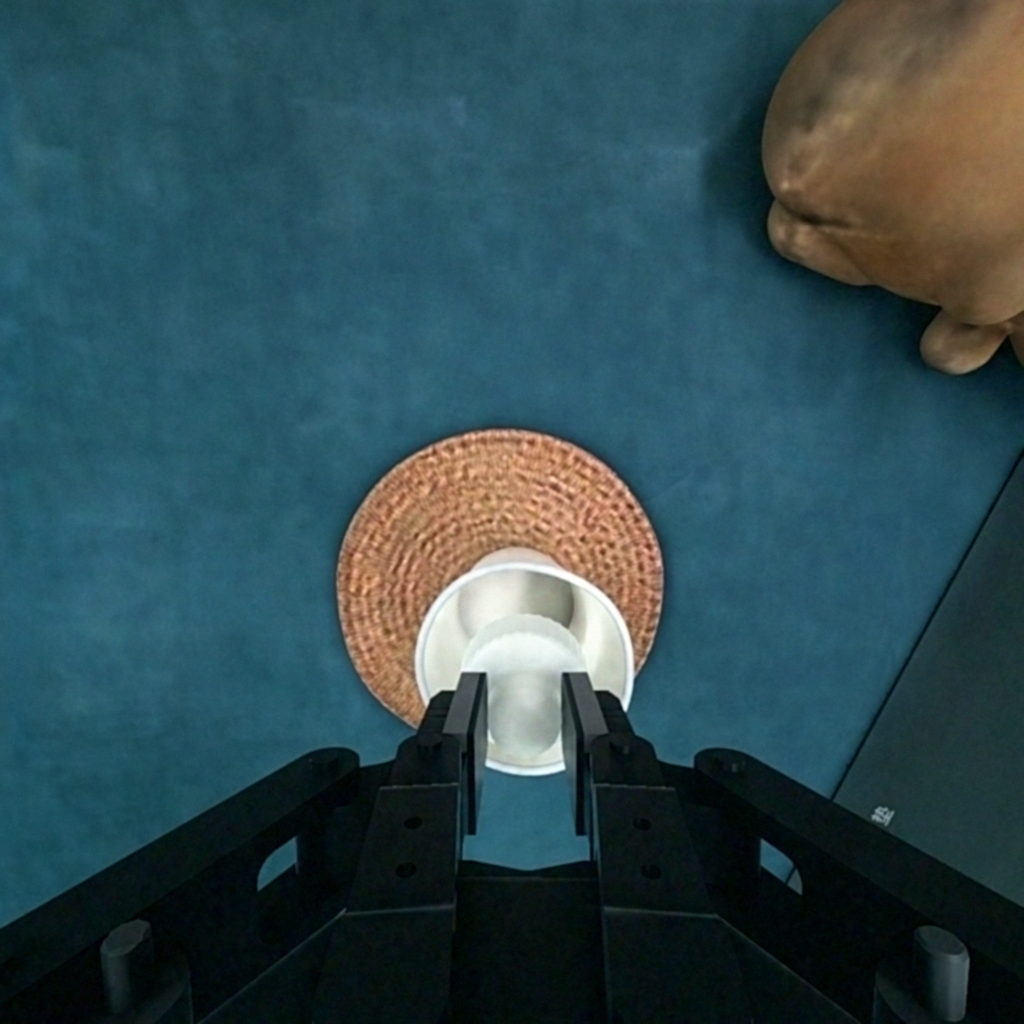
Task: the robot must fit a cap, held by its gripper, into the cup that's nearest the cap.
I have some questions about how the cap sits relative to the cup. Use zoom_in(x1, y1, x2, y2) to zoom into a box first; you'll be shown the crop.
zoom_in(260, 470, 690, 900)
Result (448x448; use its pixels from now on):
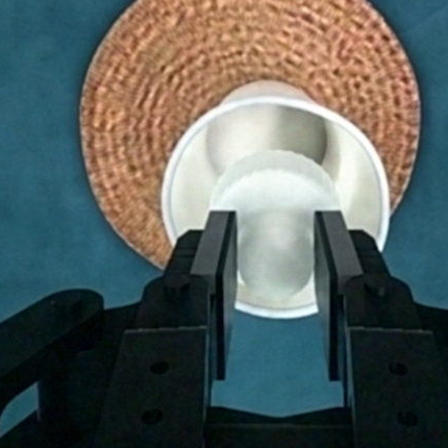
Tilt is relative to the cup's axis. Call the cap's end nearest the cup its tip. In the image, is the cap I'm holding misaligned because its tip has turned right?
Yes
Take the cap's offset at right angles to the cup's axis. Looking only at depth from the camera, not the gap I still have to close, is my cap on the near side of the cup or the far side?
It's on the near side.
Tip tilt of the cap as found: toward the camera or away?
As found, the tip is tilted 6° toward the camera.
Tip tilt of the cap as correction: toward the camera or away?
As correction, the tip should be tilted 6° away from the camera.
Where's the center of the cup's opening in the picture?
(275, 209)
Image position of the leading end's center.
(275, 210)
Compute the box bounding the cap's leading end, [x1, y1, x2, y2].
[209, 149, 340, 268]
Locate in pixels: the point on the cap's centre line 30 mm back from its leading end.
(275, 271)
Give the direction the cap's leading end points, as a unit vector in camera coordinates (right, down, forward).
[0.01, -0.23, 0.97]
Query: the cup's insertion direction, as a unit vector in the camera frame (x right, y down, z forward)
[-0.04, -0.11, 0.99]
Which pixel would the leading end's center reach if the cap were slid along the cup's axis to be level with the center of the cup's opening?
(272, 196)
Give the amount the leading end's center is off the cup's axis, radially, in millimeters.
4.6 mm
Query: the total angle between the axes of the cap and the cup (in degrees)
8 degrees
